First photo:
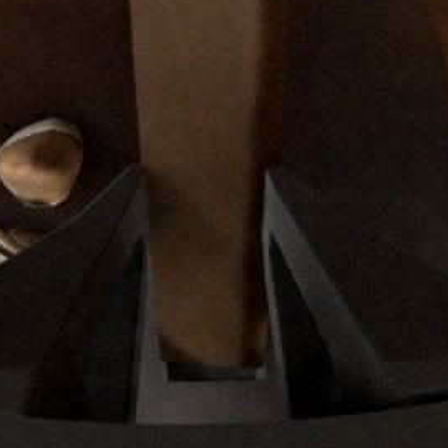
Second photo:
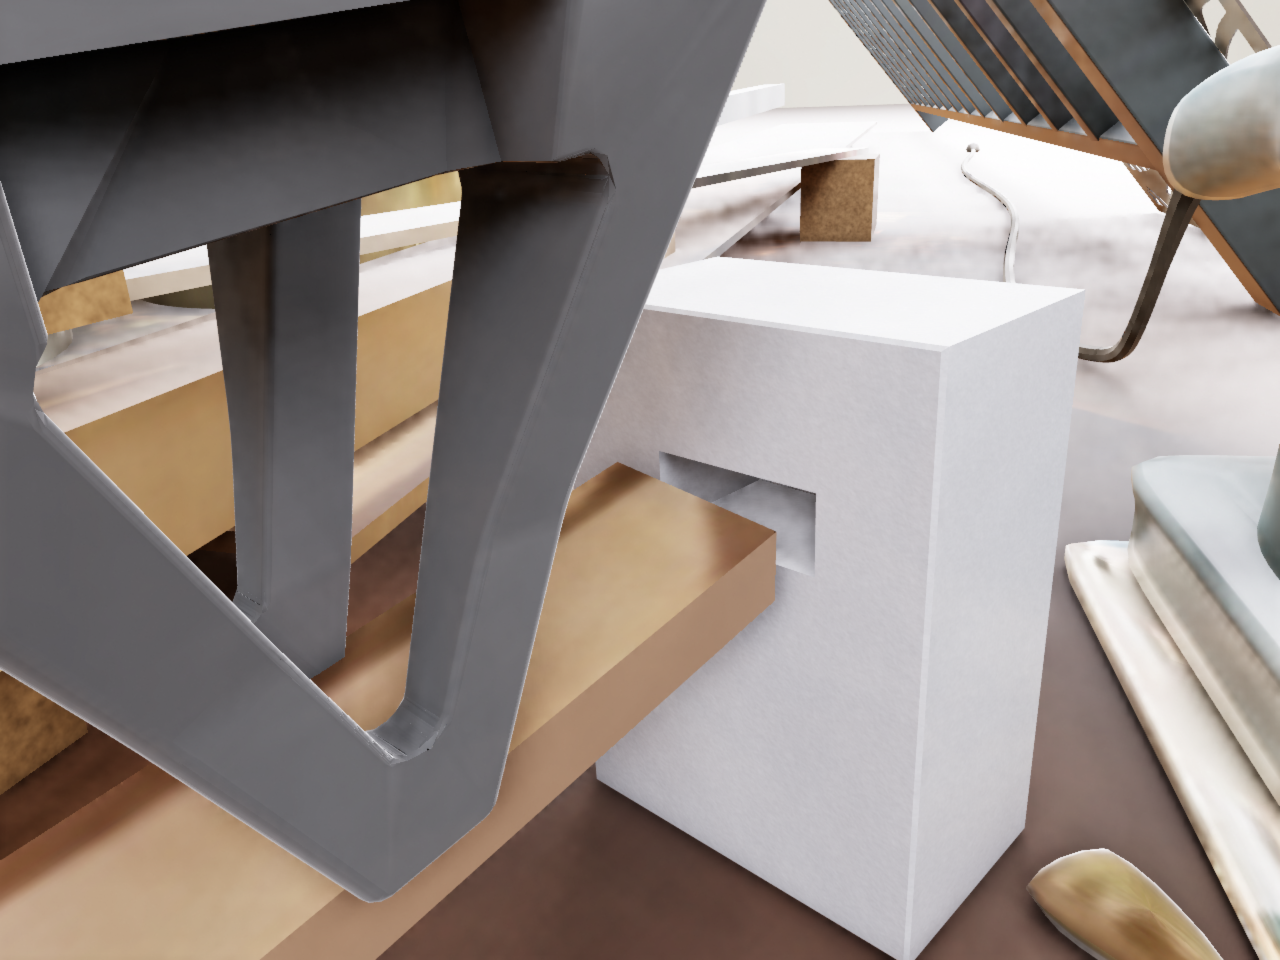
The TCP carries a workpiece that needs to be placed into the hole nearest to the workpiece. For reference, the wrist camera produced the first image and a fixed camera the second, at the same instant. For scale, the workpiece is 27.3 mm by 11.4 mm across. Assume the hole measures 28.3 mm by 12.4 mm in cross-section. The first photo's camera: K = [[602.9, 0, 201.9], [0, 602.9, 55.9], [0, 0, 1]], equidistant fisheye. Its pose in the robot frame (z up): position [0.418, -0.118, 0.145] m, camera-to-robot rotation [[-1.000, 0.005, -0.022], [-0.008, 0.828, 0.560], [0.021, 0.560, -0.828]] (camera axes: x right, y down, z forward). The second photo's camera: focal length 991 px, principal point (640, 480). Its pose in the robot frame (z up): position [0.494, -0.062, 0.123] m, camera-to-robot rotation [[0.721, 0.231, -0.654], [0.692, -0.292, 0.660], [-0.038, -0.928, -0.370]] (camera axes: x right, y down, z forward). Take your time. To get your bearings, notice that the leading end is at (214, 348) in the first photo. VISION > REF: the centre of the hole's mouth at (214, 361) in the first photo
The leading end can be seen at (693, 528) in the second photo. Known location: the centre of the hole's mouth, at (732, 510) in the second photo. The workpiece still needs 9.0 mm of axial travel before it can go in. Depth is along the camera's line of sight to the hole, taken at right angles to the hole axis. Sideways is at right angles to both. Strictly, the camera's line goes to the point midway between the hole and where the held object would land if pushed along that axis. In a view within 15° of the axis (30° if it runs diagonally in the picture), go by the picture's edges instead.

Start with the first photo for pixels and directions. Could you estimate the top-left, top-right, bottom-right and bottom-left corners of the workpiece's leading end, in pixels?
(167, 329), (265, 335), (263, 368), (160, 360)
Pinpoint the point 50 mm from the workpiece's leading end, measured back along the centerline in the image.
(213, 208)
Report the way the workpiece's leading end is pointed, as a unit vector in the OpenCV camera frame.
[0.02, 0.91, 0.41]
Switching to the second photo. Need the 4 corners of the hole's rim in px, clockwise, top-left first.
(658, 450), (816, 493), (814, 577), (662, 525)
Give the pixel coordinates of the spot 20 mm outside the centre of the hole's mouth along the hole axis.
(636, 558)
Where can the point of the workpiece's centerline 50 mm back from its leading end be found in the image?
(398, 752)
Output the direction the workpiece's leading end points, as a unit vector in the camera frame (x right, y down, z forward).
[0.66, -0.45, 0.60]
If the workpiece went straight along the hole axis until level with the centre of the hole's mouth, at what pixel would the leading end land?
(734, 508)
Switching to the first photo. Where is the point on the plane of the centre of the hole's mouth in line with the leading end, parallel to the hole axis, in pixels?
(213, 363)
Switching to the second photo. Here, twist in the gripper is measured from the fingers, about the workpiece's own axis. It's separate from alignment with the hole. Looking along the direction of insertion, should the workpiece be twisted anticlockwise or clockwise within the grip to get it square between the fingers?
anticlockwise
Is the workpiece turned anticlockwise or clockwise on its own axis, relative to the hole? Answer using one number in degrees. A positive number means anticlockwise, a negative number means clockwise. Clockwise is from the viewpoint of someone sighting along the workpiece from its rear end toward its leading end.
-8
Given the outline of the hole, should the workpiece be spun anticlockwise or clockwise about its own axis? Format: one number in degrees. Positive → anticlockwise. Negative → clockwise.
8
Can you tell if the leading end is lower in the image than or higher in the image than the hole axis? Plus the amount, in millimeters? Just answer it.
Higher, 0.2 mm
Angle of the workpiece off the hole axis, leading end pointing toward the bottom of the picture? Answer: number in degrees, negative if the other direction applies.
-9
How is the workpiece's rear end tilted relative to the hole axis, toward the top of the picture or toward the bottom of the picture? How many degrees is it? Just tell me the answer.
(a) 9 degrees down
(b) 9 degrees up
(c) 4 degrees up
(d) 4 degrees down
a
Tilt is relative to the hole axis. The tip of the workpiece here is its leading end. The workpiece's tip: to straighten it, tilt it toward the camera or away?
Away, by 5°.
